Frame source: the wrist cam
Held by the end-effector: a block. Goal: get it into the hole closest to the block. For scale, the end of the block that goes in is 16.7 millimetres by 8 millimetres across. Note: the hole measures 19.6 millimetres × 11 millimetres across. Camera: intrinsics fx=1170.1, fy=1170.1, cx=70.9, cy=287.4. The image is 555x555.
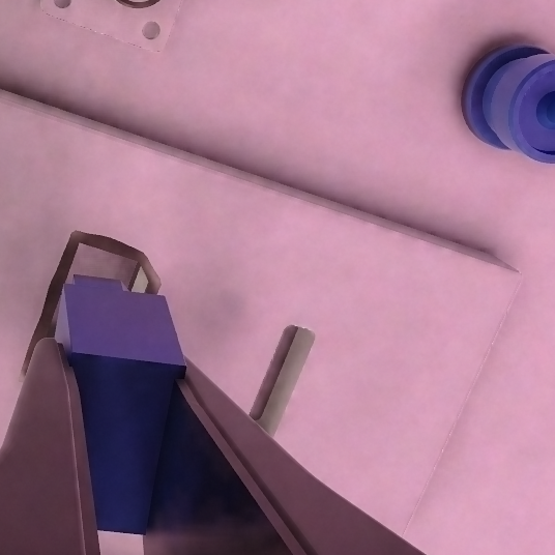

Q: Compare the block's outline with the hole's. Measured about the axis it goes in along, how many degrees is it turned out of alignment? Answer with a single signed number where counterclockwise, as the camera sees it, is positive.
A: +10.6 degrees
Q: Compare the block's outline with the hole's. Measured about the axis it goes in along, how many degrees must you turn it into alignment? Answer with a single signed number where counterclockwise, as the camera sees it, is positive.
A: -10.6 degrees
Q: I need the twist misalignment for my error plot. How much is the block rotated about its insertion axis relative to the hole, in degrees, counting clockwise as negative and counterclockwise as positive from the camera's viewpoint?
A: 10.6°
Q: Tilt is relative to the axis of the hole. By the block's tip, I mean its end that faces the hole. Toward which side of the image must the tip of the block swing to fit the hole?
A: Left
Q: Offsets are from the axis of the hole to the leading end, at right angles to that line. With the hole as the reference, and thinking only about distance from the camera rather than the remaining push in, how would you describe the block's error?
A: Closer to the camera than the target
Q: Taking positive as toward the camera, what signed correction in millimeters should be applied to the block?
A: -1.8 mm
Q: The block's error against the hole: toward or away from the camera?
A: Toward
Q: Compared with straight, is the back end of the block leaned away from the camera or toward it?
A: Away from the camera
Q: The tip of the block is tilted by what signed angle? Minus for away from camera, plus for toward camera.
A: +5.8°
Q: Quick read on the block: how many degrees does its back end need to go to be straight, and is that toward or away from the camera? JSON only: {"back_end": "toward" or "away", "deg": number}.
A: {"back_end": "toward", "deg": 5.8}
